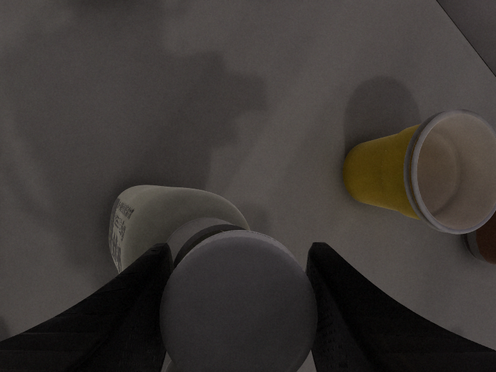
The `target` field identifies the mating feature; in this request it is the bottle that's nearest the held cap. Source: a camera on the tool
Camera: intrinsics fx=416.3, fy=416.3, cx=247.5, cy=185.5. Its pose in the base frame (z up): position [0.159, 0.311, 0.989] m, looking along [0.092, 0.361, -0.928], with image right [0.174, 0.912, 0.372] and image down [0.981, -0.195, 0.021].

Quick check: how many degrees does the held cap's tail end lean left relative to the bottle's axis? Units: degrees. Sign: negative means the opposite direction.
+21.9
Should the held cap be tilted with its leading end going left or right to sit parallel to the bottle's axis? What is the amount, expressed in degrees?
Left, 21.9°
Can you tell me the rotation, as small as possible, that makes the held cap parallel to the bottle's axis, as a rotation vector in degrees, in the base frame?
[-21, 7, 0]
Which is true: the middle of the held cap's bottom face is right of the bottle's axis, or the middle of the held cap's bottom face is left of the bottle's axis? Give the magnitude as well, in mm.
Left, 1 mm
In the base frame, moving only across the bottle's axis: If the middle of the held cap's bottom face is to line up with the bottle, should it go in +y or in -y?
+y
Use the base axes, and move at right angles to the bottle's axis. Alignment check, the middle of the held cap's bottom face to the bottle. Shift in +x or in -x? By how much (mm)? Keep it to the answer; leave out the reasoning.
-x, 2 mm
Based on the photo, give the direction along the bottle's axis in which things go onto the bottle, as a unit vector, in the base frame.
[0.00, 0.00, -1.00]
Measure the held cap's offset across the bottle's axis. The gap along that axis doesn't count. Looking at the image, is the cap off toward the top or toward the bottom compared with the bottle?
It's off toward the bottom of the image.
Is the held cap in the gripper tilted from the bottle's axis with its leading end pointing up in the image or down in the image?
Down
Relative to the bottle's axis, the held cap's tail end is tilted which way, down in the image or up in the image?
Up
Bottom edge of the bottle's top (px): [222, 329]
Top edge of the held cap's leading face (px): [240, 229]
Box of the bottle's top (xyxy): [170, 224, 270, 329]
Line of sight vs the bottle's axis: 22.7°
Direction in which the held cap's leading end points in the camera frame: [0.00, 0.03, 1.00]
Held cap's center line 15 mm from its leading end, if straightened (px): [261, 316]
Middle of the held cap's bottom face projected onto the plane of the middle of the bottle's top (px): [221, 285]
